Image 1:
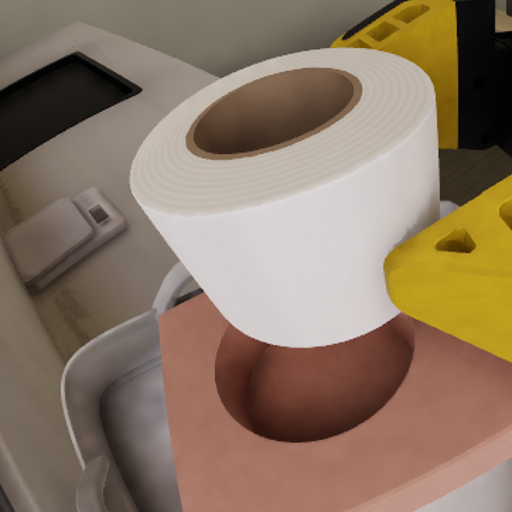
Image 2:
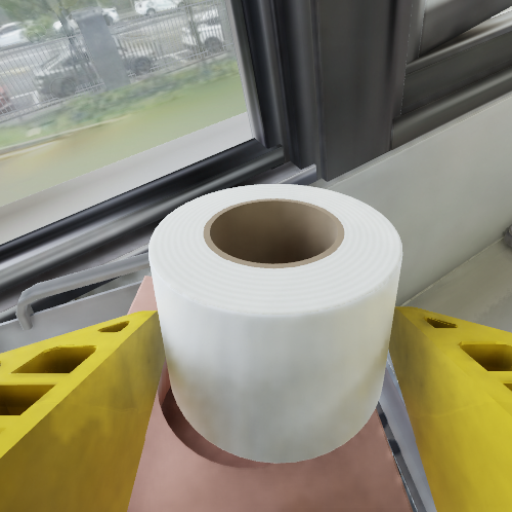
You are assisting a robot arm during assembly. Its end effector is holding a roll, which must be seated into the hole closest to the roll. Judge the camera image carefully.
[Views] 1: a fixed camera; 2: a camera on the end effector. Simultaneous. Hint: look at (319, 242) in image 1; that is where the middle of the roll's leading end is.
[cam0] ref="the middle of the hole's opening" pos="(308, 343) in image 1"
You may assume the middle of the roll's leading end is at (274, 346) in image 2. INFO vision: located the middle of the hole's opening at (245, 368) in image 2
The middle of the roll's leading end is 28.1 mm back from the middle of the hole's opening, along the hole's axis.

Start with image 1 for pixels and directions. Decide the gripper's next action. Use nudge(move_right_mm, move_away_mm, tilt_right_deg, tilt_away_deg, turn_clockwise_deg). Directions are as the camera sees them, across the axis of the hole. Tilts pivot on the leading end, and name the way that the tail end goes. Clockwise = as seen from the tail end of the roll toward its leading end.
nudge(-14.0, -7.7, 0, 7, 0)
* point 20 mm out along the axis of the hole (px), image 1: (287, 300)
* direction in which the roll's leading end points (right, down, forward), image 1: [0.20, 0.52, 0.83]
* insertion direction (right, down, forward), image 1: [0.24, 0.61, 0.75]
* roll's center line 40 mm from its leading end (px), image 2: (273, 233)
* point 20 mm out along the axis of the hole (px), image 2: (249, 328)
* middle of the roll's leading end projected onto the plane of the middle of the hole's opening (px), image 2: (265, 407)
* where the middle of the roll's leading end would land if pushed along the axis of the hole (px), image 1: (342, 308)

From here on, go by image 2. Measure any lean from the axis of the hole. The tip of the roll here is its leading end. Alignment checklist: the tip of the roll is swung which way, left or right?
right
